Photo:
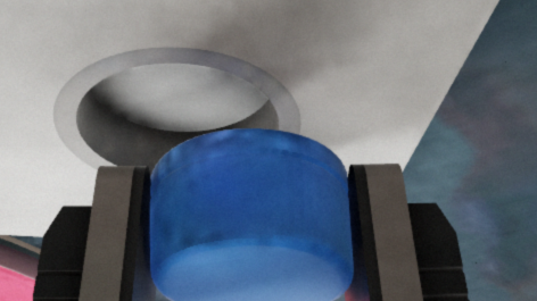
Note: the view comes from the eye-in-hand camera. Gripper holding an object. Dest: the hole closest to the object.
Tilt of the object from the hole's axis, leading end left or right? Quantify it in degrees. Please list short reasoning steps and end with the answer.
Leading end at (249, 180)
10 mm back along its center line: (250, 239)
If it were straight, that would be at (250, 239)
The difference has a component of 0.2 px left
At about 6.85 px/mm, that's 0.2 / 6.85 = 0.0 mm
Its rear end leans asin(0.0 / 10) = 0° that way
Final answer: 0 deg
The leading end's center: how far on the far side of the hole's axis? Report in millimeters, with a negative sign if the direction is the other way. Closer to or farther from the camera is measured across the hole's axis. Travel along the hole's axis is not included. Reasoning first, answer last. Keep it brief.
Leading end at (249, 180), hole at (178, 127)
Gap along the axis ≈ 12.4 mm
Pushed straight in, it lands at (248, 114)
Its miss has a component of 13.9 px to the near side
Scale that way ≈ 3.58 px/mm
Offset = 13.9 / 3.58 = 3.9 mm
Final answer: -3.9
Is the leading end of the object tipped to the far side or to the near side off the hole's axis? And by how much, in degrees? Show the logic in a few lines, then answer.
If it were straight, the object would be seen about 59° from end-on
It's seen about 59° from end-on
Its rear end leans 59 - 59 = 0°
Final answer: 0 deg
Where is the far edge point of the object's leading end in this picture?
(245, 226)
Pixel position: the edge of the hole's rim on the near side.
(175, 62)
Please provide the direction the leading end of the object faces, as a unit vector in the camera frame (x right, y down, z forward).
[-0.01, -0.86, 0.51]
